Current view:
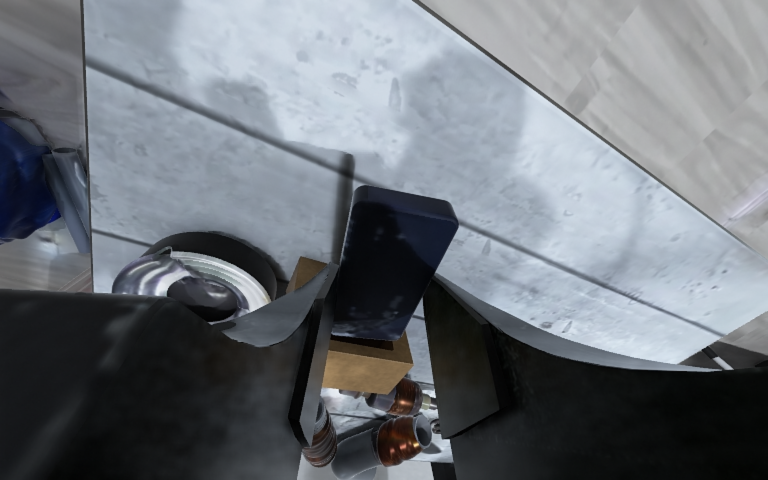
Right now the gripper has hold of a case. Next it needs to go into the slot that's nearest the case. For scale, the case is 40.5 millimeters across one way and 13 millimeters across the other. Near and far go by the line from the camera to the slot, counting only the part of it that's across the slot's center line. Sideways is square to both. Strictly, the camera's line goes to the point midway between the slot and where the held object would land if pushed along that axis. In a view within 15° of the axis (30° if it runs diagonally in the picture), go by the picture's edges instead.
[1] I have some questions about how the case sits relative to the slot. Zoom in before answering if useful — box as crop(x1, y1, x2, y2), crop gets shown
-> crop(310, 150, 520, 360)
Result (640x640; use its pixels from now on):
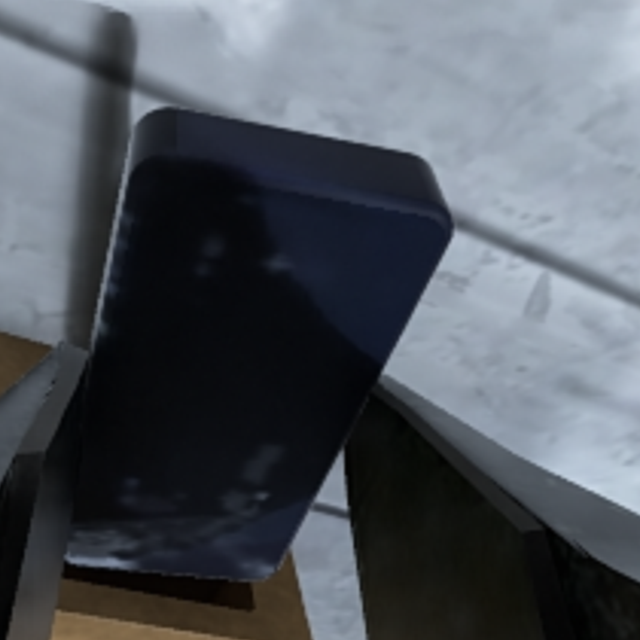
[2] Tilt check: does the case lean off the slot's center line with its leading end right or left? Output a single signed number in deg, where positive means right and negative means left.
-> 8.3
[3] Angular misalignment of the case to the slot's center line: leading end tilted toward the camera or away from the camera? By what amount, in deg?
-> Away, 13.2°
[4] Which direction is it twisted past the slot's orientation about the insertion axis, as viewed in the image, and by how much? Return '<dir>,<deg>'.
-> clockwise,3.6
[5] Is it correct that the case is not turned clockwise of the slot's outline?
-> No
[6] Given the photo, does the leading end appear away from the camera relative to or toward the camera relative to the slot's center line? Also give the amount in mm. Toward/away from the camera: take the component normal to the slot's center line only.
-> 0 mm
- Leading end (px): [165, 544]
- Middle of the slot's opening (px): [154, 562]
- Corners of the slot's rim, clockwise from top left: [49, 511], [244, 551], [256, 612], [46, 575]
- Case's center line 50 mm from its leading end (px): [229, 360]
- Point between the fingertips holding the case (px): [223, 353]
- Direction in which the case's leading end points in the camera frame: [-0.24, 0.75, 0.62]
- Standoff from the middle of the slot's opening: 5 mm
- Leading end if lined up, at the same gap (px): [164, 546]
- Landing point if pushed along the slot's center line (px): [154, 560]
